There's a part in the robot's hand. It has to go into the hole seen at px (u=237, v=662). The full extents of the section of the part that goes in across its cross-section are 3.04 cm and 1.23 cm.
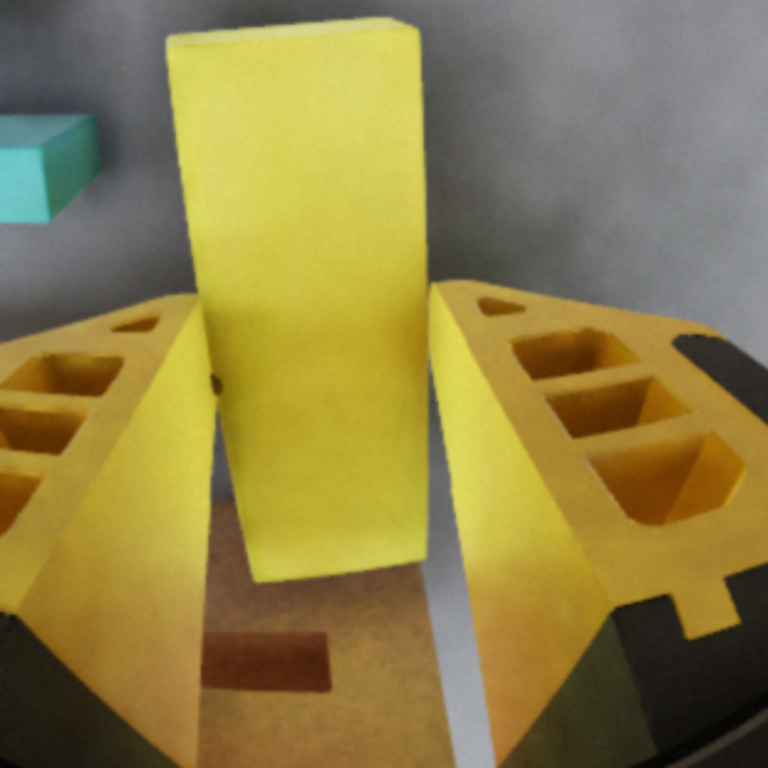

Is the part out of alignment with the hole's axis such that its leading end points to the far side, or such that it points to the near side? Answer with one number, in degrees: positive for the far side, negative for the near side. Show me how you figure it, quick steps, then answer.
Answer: Leading end at [334, 554]
50 mm back along its center line: [312, 332]
If it were straight, that would be at [317, 322]
The difference has a component of 9.2 px to the near side
At about 3.39 px/mm, that's 9.2 / 3.39 = 2.7 mm
Its rear end leans asin(2.7 / 50) = 3° that way, so its leading end points to the far side
=> +3

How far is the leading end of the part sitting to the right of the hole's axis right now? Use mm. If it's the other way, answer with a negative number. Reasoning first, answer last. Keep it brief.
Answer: Leading end at [334, 554], hole at [237, 662]
Gap along the axis ≈ 16.2 mm
Pushed straight in, it lands at [338, 607]
Its miss has a component of 108.6 px right
Scale that way ≈ 5.52 px/mm
Offset = 108.6 / 5.52 = 19.7 mm
=> +19.7

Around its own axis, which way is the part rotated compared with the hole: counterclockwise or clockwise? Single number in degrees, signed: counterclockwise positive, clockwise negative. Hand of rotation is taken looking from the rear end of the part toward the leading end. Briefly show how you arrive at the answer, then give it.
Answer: Across its leading end, its midline runs from [249, 566] to [418, 538]
Matched to the hole, that would run from [248, 557] to [420, 547]
So it's rolled about 9° counterclockwise
=> +9

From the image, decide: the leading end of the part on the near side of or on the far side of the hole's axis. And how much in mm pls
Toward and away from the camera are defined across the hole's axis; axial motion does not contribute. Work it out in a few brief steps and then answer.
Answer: Leading end at [334, 554], hole at [237, 662]
Gap along the axis ≈ 16.2 mm
Pushed straight in, it lands at [338, 607]
Its miss has a component of 43.1 px to the far side
Scale that way ≈ 3.96 px/mm
Offset = 43.1 / 3.96 = 10.9 mm
=> Far side, 10.9 mm

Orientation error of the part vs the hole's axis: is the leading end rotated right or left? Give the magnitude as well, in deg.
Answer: Right, 1°

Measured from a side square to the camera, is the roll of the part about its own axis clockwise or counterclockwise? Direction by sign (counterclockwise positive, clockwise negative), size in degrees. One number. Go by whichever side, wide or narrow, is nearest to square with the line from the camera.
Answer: +6

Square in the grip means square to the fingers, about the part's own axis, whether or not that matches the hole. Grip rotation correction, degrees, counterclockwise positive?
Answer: -9°

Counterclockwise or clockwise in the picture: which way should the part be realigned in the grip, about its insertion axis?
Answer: clockwise
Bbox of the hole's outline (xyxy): [146, 629, 331, 692]
